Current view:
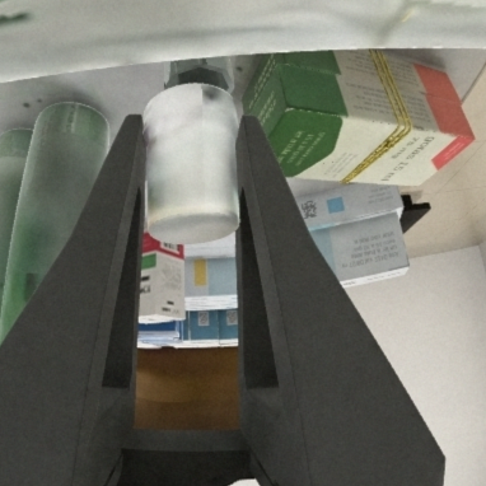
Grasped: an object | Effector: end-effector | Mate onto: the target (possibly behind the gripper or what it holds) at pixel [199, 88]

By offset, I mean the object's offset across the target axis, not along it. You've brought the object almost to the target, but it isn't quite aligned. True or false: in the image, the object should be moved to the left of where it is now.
False
